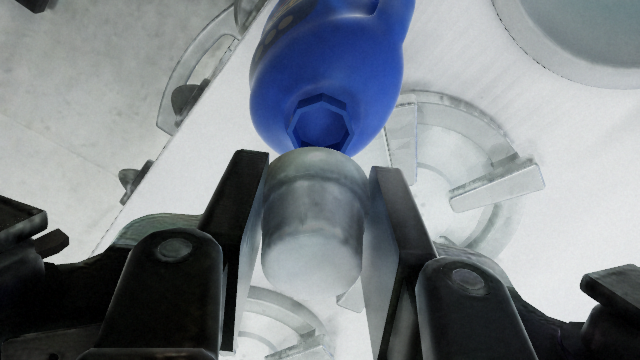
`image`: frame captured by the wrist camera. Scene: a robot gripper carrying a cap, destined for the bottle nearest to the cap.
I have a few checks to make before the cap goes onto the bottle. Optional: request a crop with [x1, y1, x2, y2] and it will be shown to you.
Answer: [170, 0, 490, 320]
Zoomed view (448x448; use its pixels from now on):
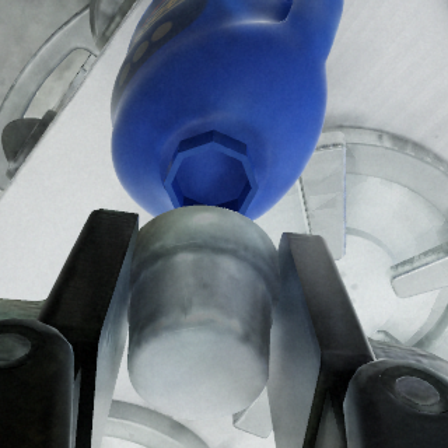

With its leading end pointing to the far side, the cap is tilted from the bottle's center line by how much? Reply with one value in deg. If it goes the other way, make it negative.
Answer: -5

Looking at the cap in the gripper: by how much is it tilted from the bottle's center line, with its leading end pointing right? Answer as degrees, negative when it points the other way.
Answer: -1

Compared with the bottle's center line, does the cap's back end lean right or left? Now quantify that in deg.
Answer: right, 1 degree

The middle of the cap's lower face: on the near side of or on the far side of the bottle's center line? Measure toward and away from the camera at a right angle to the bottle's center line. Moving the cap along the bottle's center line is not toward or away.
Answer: near side
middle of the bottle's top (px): (211, 186)
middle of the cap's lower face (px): (202, 267)
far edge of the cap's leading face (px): (199, 325)
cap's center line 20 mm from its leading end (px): (199, 357)
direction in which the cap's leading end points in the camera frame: [0.01, -0.59, 0.81]

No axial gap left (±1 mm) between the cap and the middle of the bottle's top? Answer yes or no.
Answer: no
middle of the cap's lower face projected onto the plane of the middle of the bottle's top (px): (208, 170)
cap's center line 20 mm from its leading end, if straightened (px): (197, 347)
